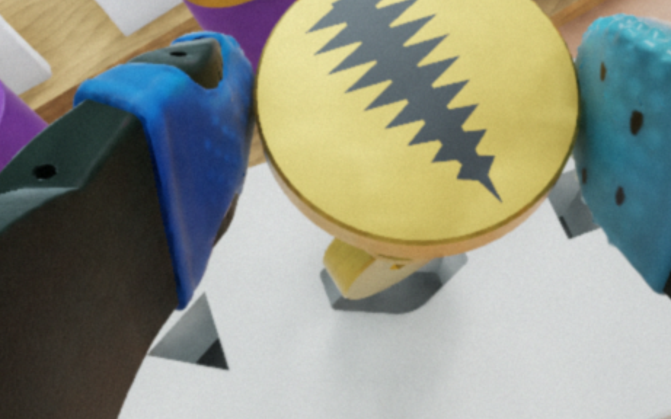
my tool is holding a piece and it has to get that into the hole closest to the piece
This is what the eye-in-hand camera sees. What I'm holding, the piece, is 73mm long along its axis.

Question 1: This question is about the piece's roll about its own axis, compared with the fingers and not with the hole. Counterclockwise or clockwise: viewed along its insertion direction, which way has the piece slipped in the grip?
It has slipped counterclockwise in the grip.

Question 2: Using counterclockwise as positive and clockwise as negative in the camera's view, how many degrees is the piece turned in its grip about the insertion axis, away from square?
+31°
